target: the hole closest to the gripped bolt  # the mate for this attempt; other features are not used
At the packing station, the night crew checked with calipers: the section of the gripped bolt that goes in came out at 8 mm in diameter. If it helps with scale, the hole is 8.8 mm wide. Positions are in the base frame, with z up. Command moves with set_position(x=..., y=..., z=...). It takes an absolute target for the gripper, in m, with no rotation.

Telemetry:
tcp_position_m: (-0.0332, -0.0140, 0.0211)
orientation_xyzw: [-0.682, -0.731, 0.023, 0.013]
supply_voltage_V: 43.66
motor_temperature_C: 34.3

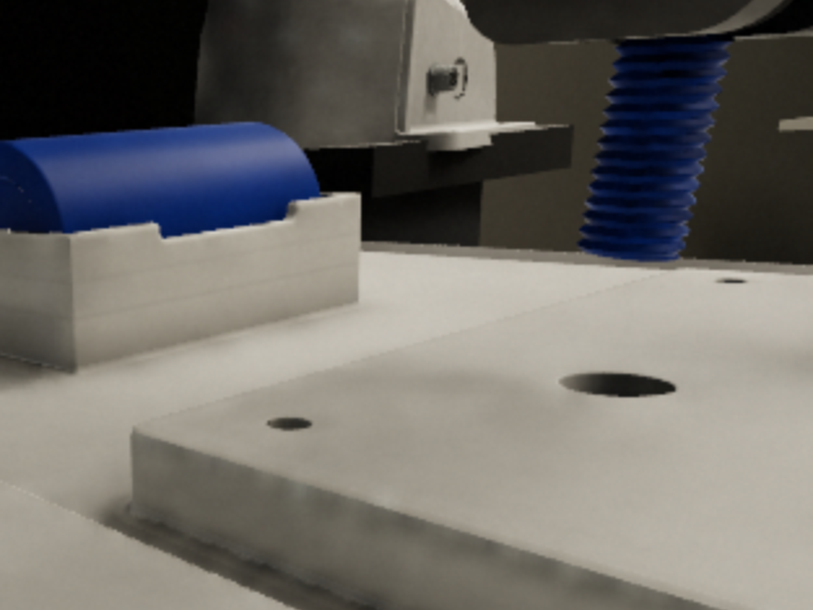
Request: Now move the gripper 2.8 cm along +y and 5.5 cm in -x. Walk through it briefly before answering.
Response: Now at (-0.0332, -0.0140, 0.0211)
Move by (-0.0550, 0.0280, 0.0000)
x: -0.0332 - 0.0550 = -0.0882
y: -0.0140 + 0.0280 = 0.0140
z: 0.0211 + 0.0000 = 0.0211
Answer: set_position(x=-0.0882, y=0.0140, z=0.0211)
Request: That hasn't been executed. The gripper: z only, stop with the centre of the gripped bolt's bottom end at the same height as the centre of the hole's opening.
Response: set_position(x=-0.0332, y=-0.0140, z=0.0091)
